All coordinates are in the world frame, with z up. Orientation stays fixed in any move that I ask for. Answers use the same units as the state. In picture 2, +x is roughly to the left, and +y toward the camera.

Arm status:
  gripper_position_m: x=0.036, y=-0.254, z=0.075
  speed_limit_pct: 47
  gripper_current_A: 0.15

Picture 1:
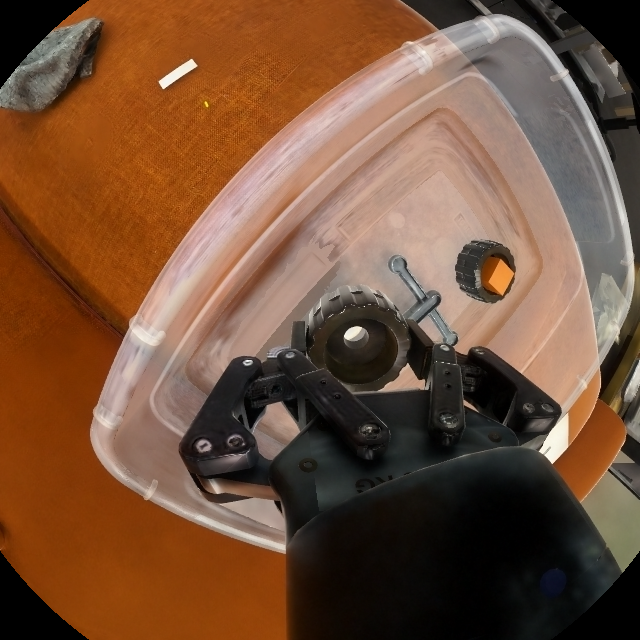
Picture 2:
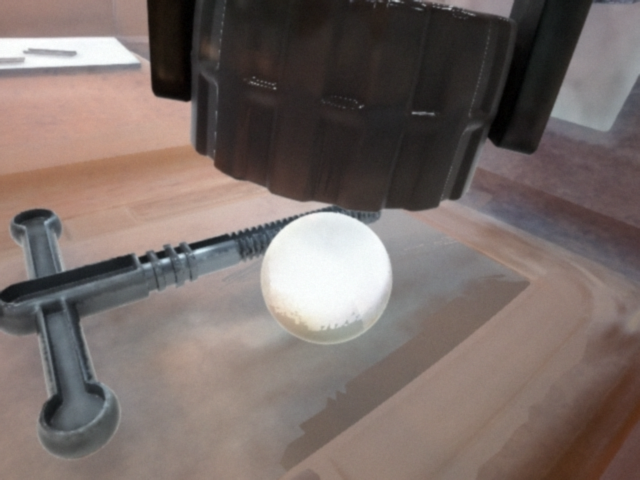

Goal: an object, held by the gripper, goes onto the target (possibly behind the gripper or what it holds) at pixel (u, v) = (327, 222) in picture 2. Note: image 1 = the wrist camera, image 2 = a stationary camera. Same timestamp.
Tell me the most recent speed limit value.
47%
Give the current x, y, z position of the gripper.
x=0.036, y=-0.254, z=0.075
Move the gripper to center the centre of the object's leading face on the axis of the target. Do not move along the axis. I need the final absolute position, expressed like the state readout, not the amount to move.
x=0.037, y=-0.258, z=0.075
